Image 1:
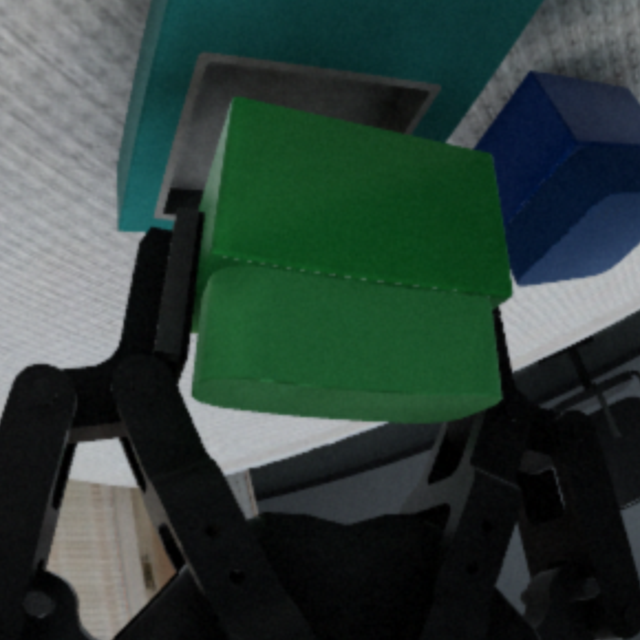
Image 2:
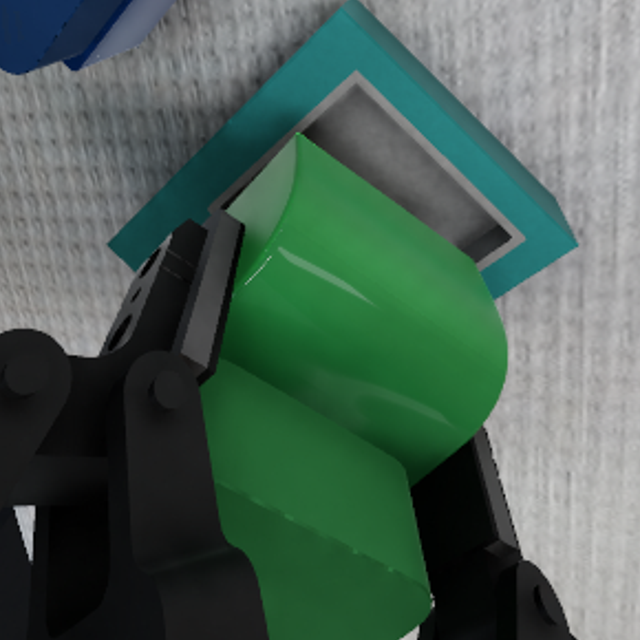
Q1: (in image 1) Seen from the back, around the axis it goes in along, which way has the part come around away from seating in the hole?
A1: Counterclockwise
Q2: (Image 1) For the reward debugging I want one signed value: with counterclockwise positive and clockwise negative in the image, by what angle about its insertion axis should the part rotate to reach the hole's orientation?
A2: -4°
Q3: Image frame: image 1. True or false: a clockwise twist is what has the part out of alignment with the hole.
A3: False
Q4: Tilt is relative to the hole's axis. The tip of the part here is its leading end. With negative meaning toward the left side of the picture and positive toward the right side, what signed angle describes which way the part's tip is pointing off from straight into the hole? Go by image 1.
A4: +14°
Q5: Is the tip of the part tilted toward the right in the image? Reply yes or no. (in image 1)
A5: yes
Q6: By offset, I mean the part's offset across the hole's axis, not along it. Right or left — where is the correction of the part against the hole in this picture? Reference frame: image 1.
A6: Left
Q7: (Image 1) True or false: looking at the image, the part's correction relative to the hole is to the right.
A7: False
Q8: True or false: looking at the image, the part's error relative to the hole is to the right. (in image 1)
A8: True
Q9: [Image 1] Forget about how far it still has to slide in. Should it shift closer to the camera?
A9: No
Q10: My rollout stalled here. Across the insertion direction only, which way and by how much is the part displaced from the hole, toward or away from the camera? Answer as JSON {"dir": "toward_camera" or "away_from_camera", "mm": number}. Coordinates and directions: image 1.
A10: {"dir": "toward_camera", "mm": 6.9}
